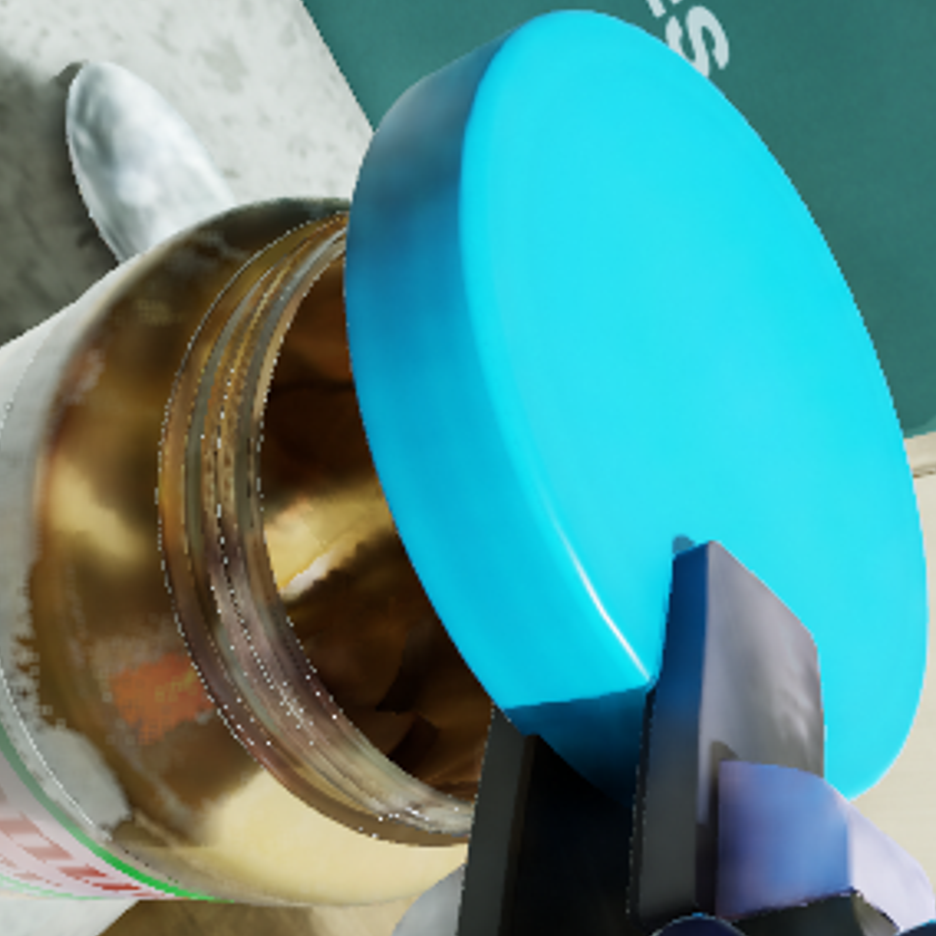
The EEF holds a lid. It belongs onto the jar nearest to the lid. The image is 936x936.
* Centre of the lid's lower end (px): (633,433)
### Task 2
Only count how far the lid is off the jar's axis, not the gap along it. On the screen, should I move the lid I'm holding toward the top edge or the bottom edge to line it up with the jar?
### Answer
bottom
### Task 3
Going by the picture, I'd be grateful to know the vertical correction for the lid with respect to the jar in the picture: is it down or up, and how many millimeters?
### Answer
Down, 3.6 mm
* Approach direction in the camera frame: [-0.74, 0.20, 0.64]
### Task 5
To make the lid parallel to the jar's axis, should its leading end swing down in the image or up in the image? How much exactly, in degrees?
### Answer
5° up
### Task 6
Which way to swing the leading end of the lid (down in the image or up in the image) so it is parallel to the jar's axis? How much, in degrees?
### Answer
5° up
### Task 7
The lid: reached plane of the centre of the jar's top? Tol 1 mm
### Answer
No
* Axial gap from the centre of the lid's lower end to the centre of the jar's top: 28.9 mm
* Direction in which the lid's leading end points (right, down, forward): [-0.82, 0.32, 0.47]
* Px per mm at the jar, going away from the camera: 5.3
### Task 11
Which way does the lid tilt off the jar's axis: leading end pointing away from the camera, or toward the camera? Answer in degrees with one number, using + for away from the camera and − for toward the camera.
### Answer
-11
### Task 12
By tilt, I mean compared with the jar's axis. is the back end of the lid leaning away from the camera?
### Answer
yes
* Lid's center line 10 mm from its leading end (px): (702,405)
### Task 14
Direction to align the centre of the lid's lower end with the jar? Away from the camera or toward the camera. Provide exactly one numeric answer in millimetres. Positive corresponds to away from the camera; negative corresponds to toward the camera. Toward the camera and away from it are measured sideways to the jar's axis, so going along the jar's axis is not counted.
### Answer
6.6
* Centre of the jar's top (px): (518,495)
